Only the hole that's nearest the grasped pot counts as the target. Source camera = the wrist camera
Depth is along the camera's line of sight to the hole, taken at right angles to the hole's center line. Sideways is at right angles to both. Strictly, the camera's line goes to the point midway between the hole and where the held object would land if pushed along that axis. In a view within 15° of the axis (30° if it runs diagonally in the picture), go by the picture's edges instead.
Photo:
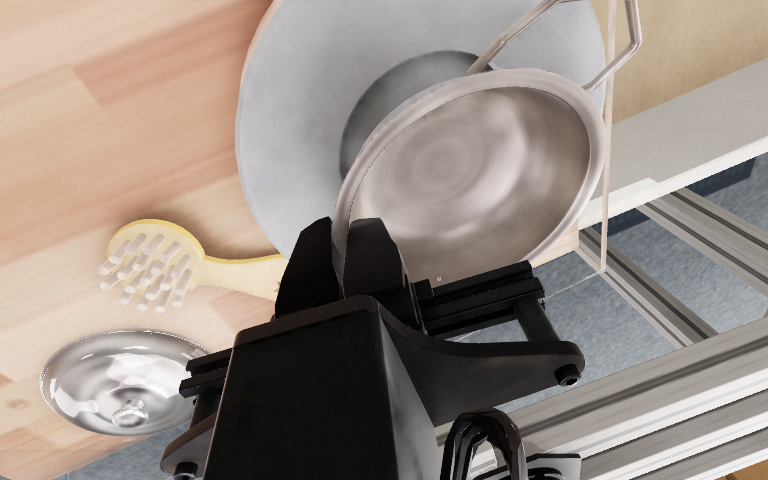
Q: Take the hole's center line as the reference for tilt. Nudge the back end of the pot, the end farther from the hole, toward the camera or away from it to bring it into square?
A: Toward the camera
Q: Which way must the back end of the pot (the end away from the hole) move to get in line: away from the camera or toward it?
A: Toward it
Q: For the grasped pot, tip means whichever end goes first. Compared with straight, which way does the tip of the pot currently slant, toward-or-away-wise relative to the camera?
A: Toward the camera
